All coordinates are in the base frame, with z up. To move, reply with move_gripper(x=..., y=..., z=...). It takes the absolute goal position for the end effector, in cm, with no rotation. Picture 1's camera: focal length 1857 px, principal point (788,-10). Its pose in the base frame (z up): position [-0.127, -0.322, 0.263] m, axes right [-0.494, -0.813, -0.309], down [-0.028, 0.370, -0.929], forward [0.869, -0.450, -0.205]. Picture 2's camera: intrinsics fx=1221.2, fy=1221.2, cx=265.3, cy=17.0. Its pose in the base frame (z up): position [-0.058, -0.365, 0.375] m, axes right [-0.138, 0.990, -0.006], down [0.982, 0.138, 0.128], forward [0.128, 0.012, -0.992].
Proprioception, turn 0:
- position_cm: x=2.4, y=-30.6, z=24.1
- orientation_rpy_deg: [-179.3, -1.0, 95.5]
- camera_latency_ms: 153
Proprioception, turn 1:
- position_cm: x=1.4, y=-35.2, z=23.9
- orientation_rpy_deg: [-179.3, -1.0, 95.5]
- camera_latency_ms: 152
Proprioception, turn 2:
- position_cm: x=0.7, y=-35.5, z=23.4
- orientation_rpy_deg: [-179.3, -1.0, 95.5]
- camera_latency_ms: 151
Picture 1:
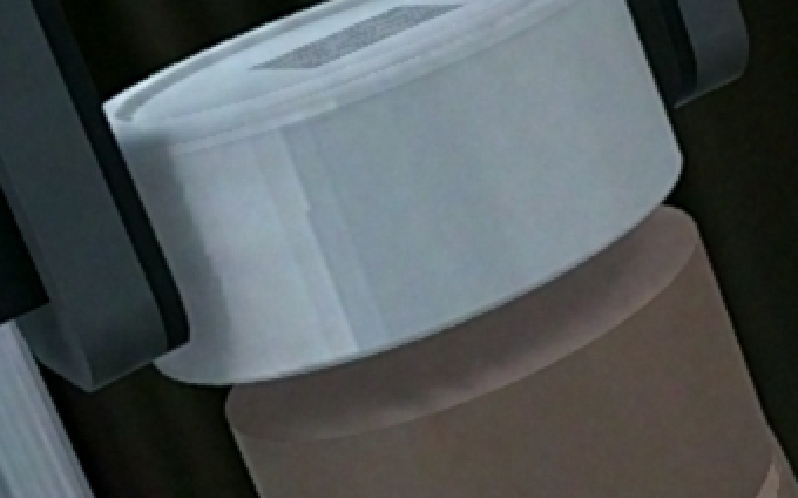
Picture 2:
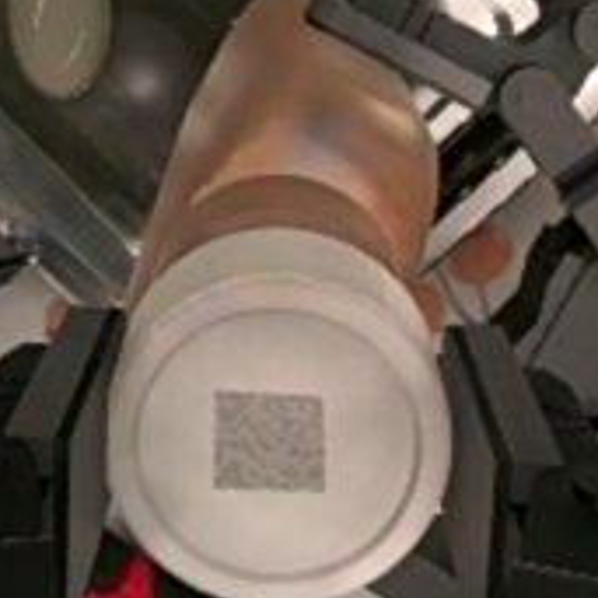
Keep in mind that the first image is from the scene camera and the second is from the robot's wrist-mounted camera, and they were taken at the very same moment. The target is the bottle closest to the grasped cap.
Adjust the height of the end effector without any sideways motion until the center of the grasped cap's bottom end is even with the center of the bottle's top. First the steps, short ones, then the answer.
Now at x=0.7, y=-35.5, z=23.4
Move by x=0.0, y=0.0, z=-0.5
x: 0.7 + 0.0 = 0.7
y: -35.5 + 0.0 = -35.5
z: 23.4 - 0.5 = 22.9
Answer: move_gripper(x=0.7, y=-35.5, z=22.9)
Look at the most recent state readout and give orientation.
[-179.3, -1.0, 95.5]
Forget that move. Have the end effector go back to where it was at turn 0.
move_gripper(x=2.4, y=-30.6, z=24.1)
